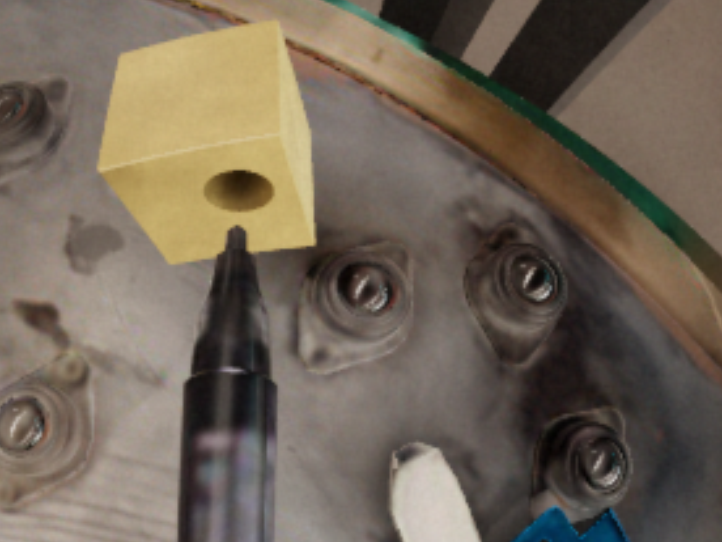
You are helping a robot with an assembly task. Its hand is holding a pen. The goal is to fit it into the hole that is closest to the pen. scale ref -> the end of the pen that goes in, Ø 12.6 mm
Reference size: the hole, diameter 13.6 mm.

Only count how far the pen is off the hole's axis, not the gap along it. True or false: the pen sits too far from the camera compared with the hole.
False
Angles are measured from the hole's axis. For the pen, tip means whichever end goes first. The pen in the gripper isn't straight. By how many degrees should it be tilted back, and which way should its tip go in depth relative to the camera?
3°, tip away from the camera
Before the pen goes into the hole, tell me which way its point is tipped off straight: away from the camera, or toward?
Toward
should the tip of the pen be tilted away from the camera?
yes
